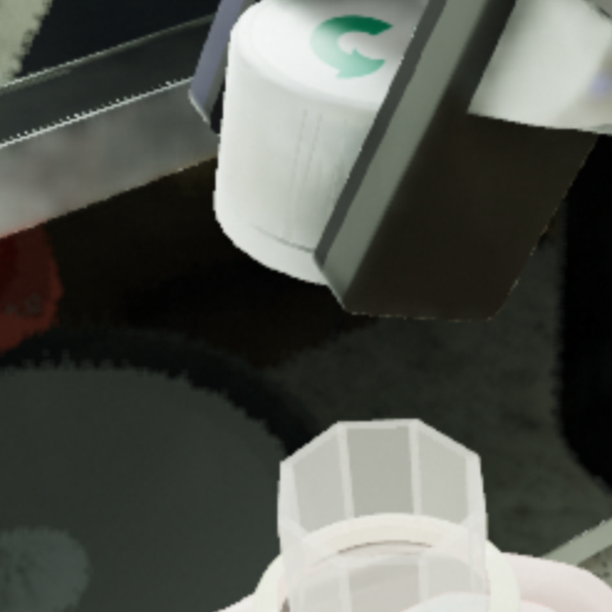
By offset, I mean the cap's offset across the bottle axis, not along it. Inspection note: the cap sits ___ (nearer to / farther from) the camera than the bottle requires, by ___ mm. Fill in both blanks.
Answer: Farther from, 19 mm

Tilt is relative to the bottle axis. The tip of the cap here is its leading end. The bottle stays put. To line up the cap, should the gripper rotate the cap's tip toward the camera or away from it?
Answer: Rotate the tip 3.6° toward the camera.

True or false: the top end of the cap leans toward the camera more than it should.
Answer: True

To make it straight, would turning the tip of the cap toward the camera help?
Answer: Yes

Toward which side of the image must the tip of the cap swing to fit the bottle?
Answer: Right

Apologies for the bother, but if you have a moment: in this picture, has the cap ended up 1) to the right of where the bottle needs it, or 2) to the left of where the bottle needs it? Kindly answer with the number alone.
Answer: 2
